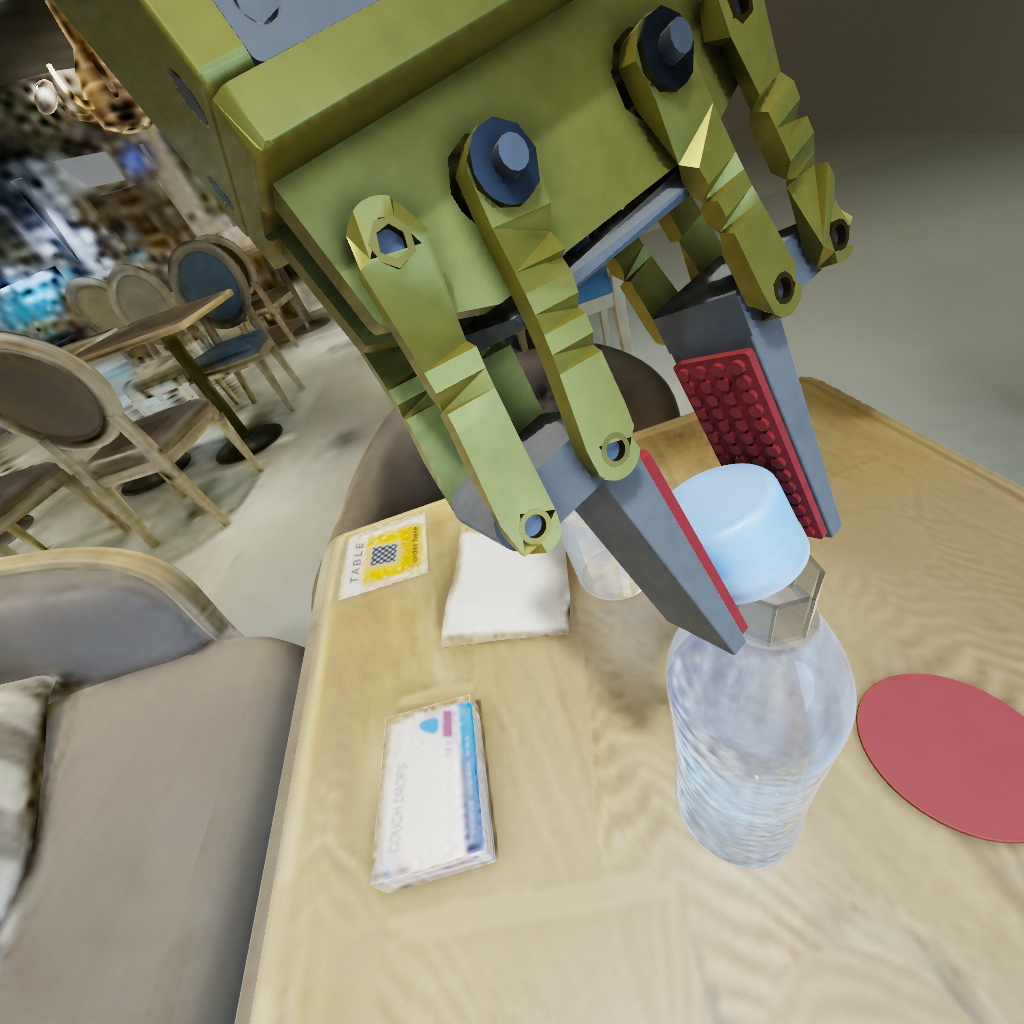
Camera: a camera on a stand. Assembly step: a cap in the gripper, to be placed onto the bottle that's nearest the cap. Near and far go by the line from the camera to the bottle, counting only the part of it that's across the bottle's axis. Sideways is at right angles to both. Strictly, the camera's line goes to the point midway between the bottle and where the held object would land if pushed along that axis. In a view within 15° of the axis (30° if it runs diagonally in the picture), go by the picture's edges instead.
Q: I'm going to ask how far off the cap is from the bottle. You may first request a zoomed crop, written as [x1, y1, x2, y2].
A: [630, 440, 910, 720]
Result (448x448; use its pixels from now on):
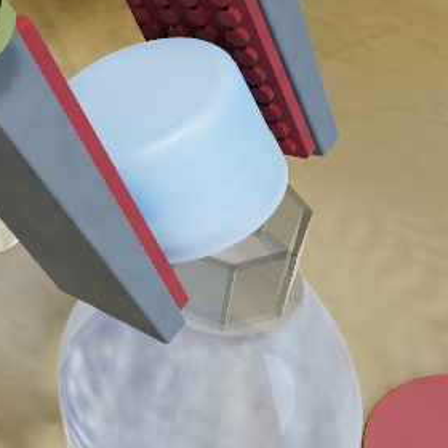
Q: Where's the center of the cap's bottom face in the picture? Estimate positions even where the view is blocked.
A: (181, 194)
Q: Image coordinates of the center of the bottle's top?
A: (223, 208)
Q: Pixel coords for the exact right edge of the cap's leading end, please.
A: (290, 180)
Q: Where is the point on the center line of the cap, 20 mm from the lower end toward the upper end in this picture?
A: (131, 106)
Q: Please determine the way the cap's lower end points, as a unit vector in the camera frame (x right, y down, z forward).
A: [0.58, 0.74, 0.35]
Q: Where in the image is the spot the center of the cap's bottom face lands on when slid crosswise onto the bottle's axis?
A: (229, 173)
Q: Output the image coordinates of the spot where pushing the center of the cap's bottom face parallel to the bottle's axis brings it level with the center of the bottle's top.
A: (178, 229)
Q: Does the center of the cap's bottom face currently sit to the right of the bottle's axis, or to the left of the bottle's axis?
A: left
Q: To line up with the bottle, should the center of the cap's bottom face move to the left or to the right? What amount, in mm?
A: right, 6.6 mm
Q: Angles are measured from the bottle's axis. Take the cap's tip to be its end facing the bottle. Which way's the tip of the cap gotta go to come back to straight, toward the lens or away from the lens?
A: Away
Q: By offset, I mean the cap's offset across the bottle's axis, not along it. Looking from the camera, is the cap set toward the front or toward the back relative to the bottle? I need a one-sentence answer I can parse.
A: It is set toward the front.
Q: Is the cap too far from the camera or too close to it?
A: Too close to the camera, by 6.3 mm.
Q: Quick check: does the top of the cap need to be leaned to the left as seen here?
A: No.
